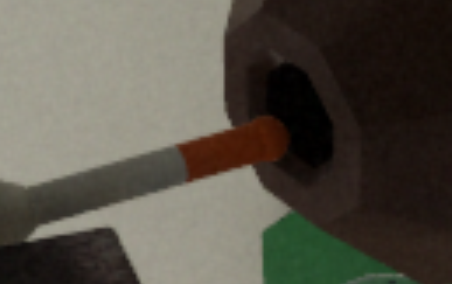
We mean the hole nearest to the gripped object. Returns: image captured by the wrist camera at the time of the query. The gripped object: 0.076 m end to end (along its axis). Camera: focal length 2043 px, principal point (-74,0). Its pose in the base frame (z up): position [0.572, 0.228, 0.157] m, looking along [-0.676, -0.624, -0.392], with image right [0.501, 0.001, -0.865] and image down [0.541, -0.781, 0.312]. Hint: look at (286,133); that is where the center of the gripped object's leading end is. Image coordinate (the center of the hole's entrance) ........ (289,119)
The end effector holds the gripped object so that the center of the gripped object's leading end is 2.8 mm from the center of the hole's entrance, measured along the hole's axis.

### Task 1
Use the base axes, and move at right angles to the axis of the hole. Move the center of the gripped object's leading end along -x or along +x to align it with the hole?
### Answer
-x
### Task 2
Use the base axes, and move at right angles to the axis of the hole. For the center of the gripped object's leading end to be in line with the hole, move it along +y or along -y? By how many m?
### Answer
0.0016 m -y
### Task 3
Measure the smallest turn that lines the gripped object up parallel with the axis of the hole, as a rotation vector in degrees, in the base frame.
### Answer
[-2, 10, 0]
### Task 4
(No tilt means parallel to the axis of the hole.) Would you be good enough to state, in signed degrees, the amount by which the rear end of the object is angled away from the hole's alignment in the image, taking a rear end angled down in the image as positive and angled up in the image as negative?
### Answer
-6°
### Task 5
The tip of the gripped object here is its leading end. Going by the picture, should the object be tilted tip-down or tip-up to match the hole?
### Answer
tip-up
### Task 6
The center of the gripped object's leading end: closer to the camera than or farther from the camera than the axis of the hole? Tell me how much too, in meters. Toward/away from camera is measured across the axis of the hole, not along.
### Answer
0.0031 m closer
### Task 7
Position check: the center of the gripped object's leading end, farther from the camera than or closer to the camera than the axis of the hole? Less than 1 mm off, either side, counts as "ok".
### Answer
closer
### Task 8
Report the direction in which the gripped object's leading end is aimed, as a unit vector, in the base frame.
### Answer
[0.17, 0.03, -0.98]
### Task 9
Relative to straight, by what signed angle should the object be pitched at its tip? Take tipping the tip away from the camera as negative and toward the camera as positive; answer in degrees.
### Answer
-8°
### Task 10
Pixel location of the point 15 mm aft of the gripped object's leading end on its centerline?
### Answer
(151,172)
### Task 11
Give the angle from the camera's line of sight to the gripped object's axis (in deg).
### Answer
67
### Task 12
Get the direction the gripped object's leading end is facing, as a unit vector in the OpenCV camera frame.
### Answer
[0.94, -0.24, 0.25]
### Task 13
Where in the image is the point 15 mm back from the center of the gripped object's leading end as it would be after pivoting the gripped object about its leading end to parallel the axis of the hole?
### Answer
(164,185)
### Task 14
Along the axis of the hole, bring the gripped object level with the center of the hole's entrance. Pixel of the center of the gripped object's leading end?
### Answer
(308,124)
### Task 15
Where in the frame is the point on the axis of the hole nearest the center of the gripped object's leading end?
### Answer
(267,128)
